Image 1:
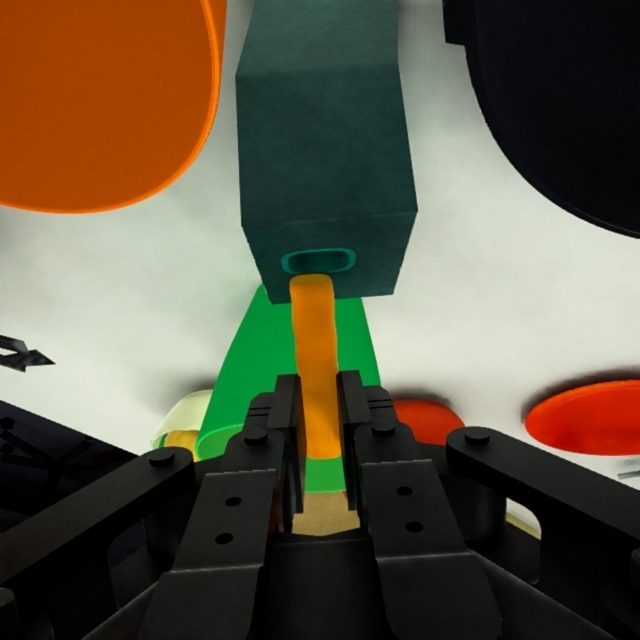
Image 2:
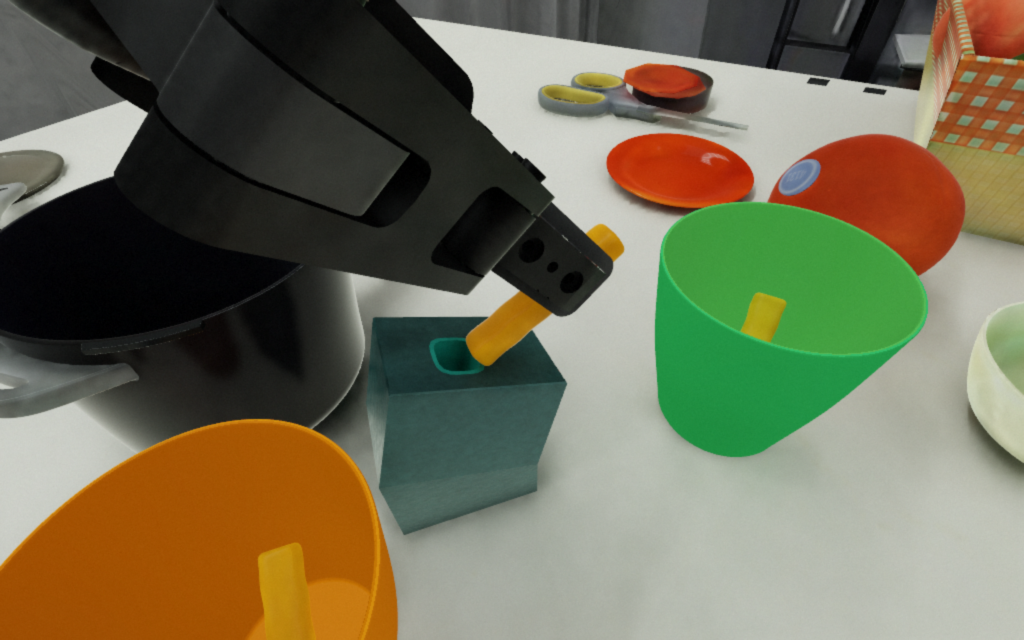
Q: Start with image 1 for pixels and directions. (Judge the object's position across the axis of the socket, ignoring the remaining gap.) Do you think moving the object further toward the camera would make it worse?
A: No
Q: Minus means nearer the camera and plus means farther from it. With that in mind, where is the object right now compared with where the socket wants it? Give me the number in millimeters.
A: +5 mm
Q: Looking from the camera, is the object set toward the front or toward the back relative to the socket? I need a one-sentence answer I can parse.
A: It is set toward the back.
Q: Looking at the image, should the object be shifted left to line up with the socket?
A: No
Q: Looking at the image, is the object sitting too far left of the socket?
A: Yes
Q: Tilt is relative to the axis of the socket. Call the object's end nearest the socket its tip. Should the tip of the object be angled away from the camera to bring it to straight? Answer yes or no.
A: yes
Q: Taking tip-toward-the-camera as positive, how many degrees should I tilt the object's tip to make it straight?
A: -40 degrees
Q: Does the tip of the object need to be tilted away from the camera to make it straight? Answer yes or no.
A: yes
